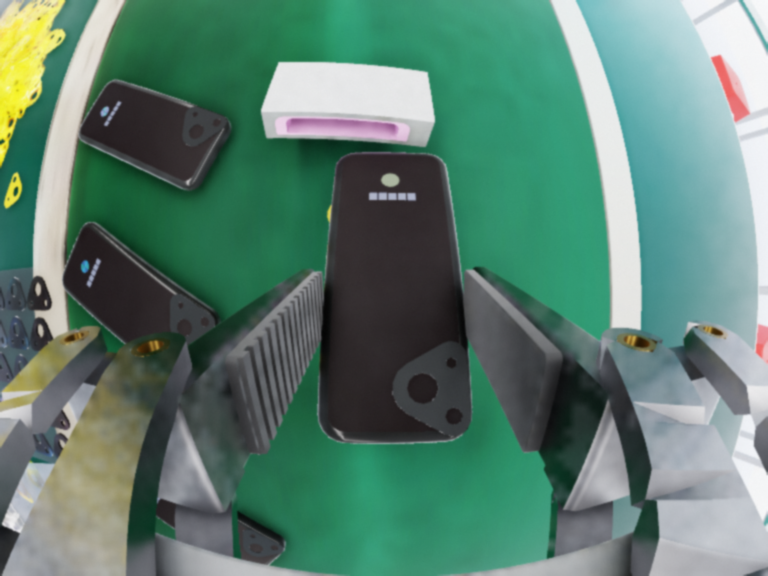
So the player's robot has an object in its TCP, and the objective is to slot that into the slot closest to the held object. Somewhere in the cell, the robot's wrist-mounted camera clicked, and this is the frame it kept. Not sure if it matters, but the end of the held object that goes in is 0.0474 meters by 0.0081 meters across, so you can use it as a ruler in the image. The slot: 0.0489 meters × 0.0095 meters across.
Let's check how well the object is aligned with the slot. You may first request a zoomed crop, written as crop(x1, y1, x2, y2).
crop(160, 80, 600, 520)
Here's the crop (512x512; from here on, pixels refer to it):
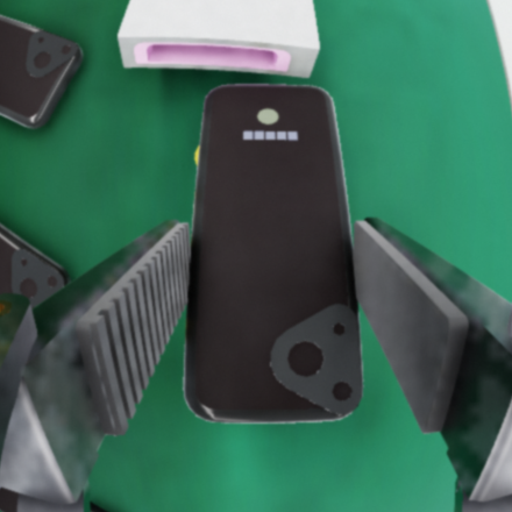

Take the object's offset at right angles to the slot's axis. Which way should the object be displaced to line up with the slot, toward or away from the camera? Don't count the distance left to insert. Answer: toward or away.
toward

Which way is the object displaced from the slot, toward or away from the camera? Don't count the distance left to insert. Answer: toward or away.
away

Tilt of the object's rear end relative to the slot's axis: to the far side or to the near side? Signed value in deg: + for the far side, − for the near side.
-5

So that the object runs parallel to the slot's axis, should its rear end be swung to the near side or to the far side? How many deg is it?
5° to the far side

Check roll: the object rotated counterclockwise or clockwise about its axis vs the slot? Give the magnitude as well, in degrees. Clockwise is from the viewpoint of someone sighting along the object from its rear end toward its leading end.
7° counterclockwise

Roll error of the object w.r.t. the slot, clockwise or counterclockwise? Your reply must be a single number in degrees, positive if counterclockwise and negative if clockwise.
7

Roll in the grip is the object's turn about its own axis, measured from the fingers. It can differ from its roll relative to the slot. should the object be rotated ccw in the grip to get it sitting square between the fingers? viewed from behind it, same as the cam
yes

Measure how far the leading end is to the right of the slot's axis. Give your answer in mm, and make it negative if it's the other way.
21.7
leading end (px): (268, 89)
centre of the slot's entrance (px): (211, 54)
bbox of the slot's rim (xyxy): [145, 44, 279, 68]
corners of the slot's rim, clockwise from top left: (145, 44), (279, 51), (275, 68), (148, 61)
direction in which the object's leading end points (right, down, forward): [-0.01, -0.92, 0.40]
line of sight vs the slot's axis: 44°
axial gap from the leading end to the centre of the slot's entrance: 8.2 mm
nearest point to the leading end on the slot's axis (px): (210, 70)
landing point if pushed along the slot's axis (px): (268, 73)
